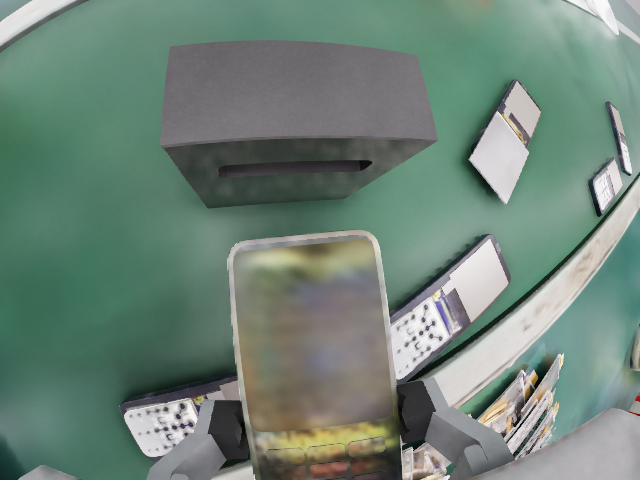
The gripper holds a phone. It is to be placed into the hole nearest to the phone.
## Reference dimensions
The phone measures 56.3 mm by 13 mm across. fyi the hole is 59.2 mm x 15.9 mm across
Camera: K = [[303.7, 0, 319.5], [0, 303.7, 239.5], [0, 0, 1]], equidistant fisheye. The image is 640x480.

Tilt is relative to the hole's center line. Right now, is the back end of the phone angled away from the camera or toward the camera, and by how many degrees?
Toward the camera, 11 degrees

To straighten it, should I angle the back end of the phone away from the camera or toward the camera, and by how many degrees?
Away from the camera, 11 degrees

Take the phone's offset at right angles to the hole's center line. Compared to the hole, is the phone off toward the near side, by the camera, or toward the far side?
Toward the far side, 2.5 mm.

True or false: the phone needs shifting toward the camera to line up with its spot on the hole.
True
